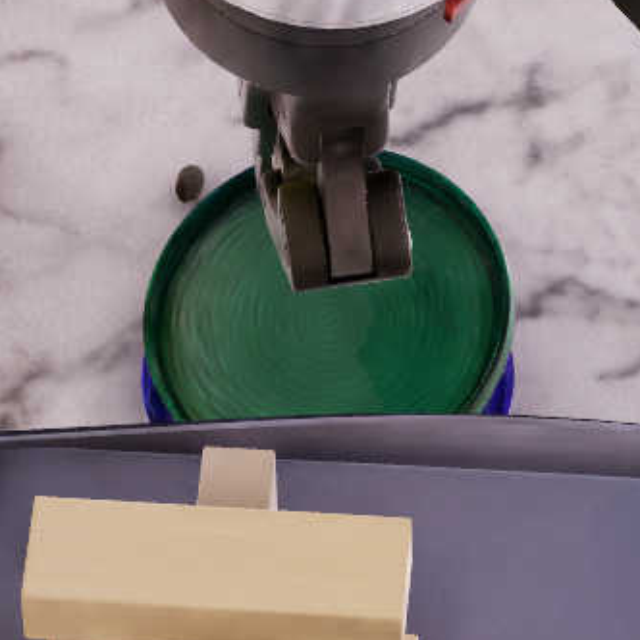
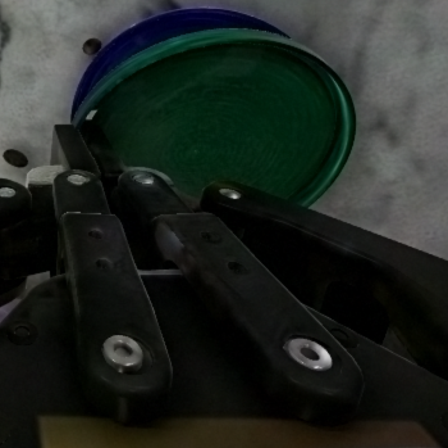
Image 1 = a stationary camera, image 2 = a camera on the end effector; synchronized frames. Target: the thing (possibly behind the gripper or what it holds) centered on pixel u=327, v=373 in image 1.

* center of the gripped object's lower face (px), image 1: (332, 323)
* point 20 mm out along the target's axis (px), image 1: (326, 321)
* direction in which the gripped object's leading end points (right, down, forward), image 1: [0.25, 0.33, 0.91]
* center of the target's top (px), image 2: (190, 129)
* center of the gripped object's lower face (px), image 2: (195, 146)
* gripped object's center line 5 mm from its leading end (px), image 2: (199, 156)
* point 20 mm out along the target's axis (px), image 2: (195, 151)
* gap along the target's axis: 0.019 m
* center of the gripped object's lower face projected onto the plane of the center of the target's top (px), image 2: (191, 126)
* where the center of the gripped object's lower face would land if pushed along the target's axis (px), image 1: (333, 373)
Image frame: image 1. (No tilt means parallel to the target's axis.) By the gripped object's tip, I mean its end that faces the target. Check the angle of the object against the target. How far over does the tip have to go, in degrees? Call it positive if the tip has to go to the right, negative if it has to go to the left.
-13°
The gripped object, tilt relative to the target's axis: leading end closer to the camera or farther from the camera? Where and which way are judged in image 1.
farther
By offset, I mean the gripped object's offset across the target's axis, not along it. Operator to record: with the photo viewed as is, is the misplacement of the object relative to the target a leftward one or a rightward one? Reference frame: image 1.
Rightward
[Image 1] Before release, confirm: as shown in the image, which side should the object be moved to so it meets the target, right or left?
Left
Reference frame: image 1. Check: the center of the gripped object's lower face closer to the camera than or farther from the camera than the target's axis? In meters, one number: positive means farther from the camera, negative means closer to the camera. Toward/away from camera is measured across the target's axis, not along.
0.000
